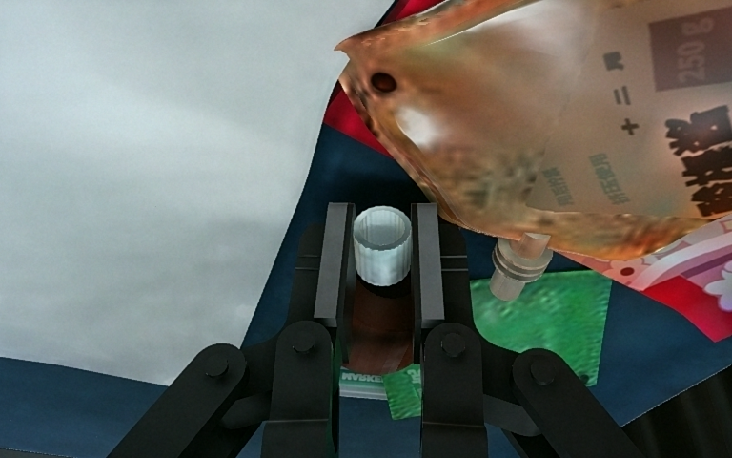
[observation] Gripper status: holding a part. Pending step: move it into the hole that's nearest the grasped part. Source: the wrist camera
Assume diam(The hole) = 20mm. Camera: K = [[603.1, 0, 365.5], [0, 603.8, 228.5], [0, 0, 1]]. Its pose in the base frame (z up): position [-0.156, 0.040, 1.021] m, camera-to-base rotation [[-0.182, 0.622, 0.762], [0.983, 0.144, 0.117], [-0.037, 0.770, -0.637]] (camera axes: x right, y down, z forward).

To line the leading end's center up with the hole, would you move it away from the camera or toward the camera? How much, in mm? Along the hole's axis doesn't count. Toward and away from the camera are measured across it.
Away, 3.3 mm
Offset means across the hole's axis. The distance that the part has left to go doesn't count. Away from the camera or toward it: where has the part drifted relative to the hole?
Toward it
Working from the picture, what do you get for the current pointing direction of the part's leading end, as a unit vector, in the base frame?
[0.98, 0.22, 0.00]
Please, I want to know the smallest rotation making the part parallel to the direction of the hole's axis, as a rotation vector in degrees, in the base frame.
[0, 0, -13]
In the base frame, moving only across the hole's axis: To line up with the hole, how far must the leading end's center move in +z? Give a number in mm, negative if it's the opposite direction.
-2.7
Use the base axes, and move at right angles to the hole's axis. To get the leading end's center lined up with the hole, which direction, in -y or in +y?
+y
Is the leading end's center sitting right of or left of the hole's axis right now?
Left
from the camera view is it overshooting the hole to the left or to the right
to the left
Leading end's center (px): [383, 264]
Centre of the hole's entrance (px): [387, 269]
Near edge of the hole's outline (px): [378, 295]
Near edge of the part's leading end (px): [375, 287]
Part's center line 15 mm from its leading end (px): [382, 231]
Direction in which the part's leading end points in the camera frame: [0.04, 0.64, 0.77]
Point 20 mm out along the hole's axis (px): [403, 226]
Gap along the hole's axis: 5.5 mm
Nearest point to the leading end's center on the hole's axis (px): [391, 258]
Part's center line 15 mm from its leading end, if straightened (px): [394, 232]
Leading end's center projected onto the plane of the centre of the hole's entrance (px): [379, 275]
